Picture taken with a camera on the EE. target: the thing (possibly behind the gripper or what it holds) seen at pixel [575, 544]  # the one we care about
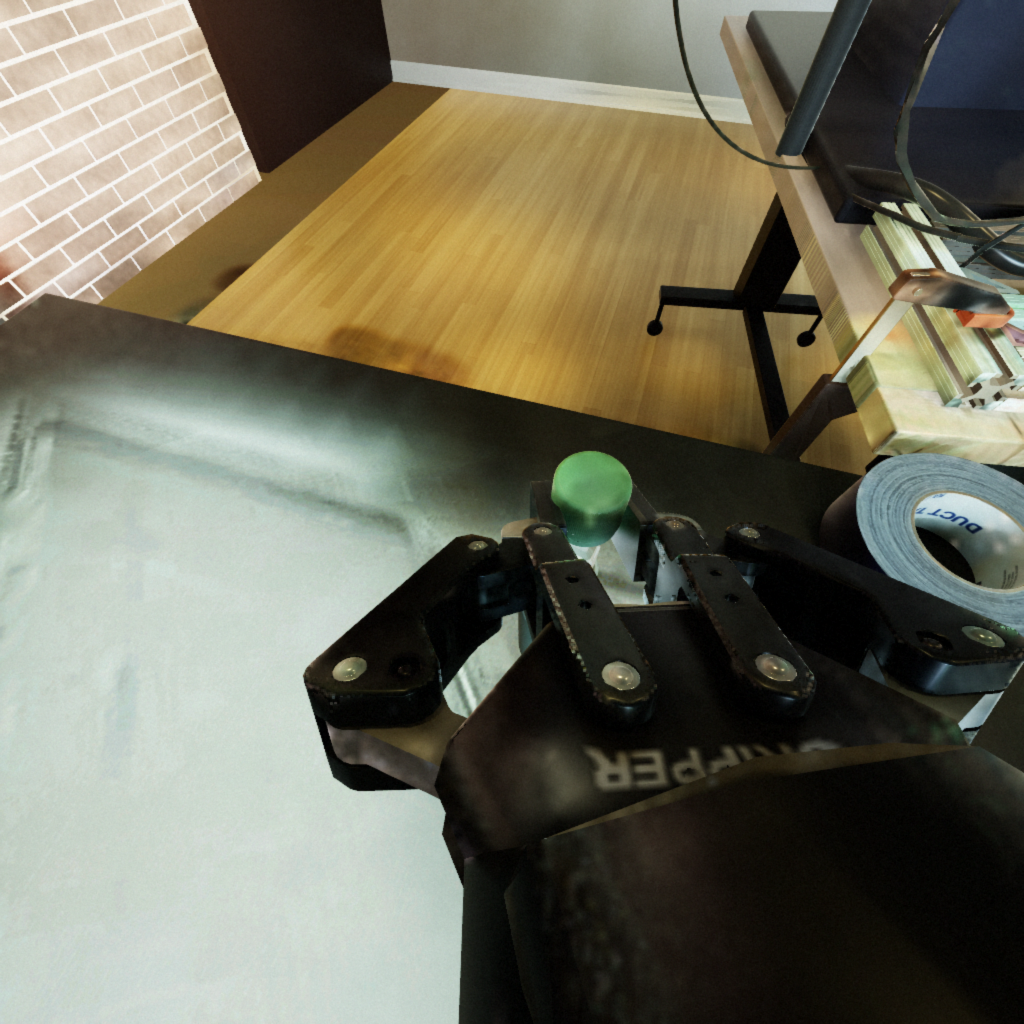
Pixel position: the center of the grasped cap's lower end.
(583, 516)
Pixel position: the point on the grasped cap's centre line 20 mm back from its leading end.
(592, 484)
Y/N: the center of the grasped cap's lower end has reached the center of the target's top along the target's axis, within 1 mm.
no
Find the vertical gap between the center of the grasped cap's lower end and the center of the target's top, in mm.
30.1 mm
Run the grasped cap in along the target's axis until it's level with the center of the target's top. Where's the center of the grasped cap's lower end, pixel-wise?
(574, 553)
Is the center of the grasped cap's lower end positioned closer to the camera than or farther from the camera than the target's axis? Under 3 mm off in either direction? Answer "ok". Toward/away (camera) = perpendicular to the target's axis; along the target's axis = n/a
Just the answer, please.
closer
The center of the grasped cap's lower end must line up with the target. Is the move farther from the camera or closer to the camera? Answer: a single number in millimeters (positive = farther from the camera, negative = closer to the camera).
4.4
